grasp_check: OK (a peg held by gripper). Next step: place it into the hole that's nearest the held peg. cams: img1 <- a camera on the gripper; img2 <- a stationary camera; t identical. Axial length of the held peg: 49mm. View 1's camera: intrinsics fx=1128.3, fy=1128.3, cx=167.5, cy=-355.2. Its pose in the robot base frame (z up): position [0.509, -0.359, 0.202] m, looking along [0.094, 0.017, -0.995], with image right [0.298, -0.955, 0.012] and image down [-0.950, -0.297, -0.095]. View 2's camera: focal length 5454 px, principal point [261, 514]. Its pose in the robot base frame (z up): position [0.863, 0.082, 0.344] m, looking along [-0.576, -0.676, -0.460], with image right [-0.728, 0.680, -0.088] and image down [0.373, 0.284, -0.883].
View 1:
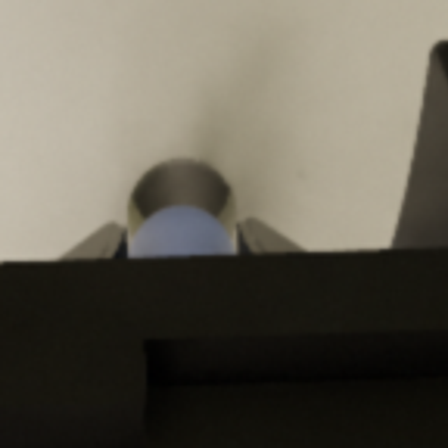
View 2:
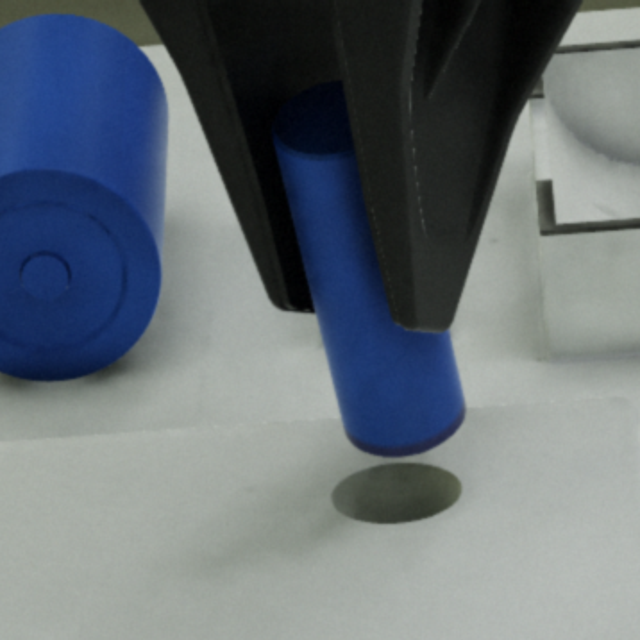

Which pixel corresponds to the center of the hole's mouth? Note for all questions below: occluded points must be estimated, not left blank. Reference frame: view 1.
[182, 214]

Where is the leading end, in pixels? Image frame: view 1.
[182, 265]

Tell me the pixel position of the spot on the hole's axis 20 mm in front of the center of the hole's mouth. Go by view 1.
[185, 274]

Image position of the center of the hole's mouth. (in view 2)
[396, 492]

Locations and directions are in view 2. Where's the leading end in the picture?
[405, 419]

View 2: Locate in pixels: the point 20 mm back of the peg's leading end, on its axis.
[378, 300]

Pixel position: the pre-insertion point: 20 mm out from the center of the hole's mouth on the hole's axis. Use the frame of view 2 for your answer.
[384, 353]

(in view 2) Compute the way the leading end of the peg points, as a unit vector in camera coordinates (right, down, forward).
[0.19, 0.74, 0.64]

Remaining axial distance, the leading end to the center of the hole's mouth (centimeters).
0.90 cm

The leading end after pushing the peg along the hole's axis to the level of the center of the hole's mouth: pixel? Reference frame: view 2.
[410, 480]

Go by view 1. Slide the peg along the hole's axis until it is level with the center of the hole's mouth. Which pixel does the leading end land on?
[180, 238]

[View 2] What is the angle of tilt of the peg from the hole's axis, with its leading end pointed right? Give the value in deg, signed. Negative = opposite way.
6

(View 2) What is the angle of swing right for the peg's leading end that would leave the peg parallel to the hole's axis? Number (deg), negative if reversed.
-6

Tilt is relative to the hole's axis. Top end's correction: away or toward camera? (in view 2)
away

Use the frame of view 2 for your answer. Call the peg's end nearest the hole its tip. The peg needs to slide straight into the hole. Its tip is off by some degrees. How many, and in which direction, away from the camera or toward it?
13 degrees, away from the camera.

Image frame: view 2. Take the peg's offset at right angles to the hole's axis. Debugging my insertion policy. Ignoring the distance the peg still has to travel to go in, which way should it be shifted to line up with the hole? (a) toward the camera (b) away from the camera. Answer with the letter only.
a

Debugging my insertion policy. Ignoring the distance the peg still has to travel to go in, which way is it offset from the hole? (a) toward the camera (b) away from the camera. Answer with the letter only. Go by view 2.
b

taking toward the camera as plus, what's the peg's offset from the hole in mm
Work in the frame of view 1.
-3.5 mm

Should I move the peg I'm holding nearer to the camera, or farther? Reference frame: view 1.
I should move it nearer.
